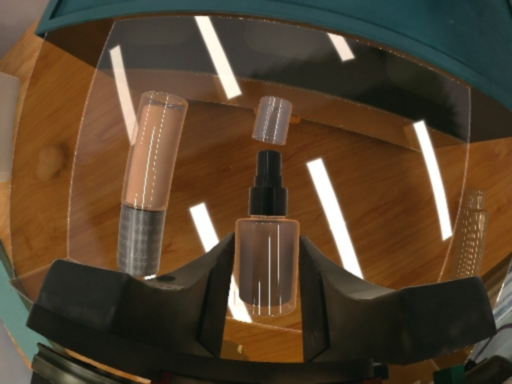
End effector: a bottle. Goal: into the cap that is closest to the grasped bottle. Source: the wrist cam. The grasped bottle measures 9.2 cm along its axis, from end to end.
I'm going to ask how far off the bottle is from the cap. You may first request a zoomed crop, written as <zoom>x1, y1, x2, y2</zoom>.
<zoom>230, 130, 350, 250</zoom>
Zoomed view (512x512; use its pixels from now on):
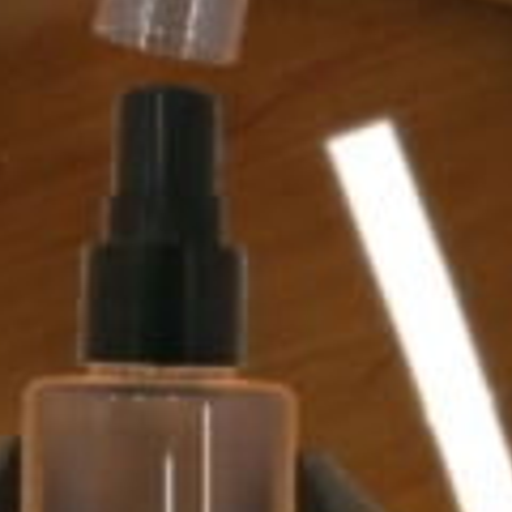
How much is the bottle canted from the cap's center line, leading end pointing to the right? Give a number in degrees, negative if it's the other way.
-10
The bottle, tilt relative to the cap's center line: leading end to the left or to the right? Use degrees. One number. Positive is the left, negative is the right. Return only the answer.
10
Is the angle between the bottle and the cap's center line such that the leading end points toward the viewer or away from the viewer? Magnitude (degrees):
Away, 10°
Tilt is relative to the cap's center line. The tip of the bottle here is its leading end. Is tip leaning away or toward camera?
away
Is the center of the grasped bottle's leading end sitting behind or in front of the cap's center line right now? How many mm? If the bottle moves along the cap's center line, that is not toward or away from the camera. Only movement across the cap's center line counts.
Unclear from this view: somewhere between 0.0 mm and 17.0 mm behind. A closer look or another angle would help.
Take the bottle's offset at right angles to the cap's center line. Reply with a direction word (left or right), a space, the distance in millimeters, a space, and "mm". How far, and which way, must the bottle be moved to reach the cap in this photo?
left 1.9 mm
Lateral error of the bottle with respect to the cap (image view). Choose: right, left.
Right
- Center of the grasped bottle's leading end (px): [167, 97]
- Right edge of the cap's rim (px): [228, 59]
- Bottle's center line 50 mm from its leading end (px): [158, 458]
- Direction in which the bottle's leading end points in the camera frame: [0.03, -0.99, 0.11]
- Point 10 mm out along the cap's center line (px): [149, 117]
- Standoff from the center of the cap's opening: 6.2 mm
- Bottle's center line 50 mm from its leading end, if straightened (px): [94, 441]
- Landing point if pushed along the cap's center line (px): [176, 54]
